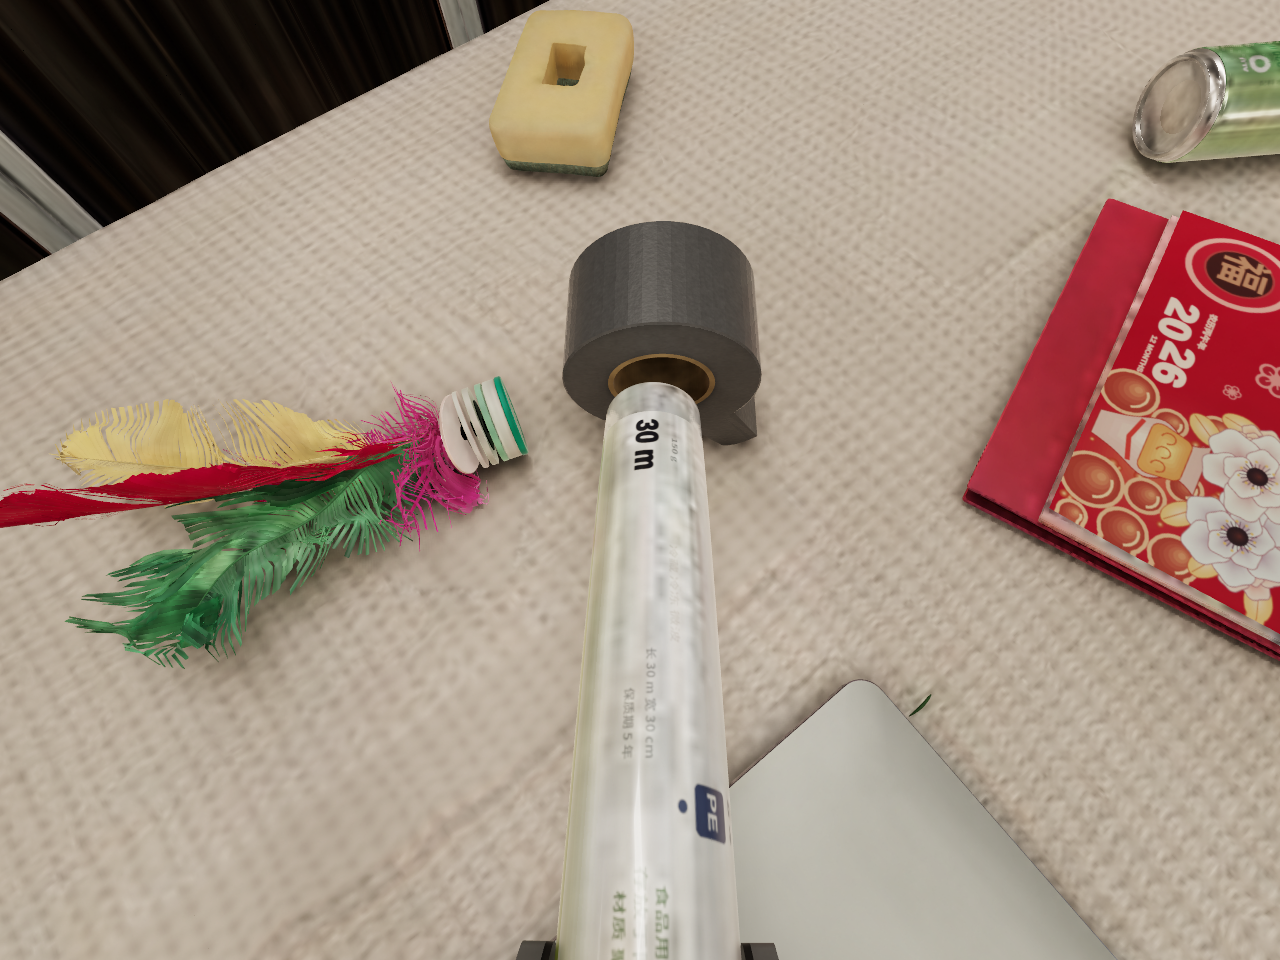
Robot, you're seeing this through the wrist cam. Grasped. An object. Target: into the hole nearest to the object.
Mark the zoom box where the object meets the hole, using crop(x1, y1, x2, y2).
crop(390, 270, 890, 770)
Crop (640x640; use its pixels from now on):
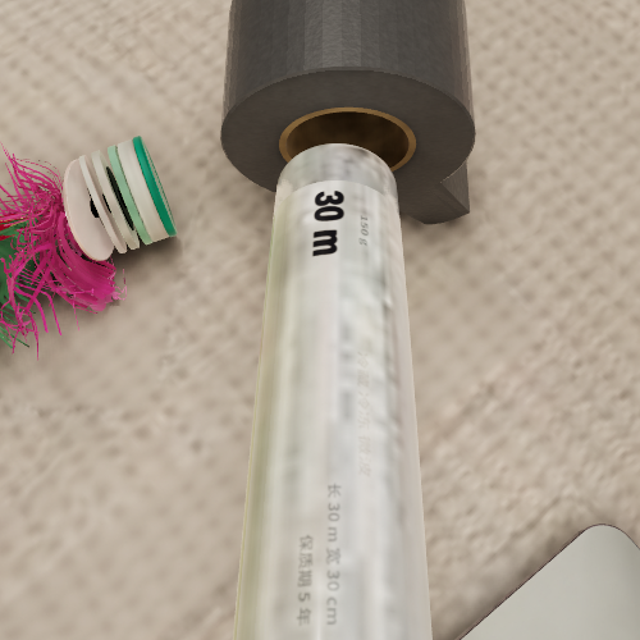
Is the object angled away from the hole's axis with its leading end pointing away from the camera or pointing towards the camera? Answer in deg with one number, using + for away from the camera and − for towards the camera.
20
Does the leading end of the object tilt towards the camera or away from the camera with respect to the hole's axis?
away
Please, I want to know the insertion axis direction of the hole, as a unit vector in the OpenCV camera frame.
[0.01, -0.92, 0.39]
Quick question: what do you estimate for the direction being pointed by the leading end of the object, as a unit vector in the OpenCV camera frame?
[0.02, -0.73, 0.69]
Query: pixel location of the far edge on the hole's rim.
(347, 177)
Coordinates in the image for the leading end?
(336, 188)
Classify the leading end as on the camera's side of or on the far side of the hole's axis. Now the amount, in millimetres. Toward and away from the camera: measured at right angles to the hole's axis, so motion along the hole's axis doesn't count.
far side, 0.1 mm
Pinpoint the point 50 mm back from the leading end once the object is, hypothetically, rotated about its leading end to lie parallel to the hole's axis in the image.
(336, 342)
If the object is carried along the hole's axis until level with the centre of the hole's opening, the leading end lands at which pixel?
(336, 147)
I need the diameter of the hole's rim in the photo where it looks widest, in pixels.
123 px
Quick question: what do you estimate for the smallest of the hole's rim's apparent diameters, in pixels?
66 px
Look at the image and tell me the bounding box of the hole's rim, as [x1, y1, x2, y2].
[286, 111, 408, 177]
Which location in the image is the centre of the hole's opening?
(347, 147)
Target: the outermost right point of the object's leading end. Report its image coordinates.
(396, 188)
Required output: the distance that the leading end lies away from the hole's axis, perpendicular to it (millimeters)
3.3 mm
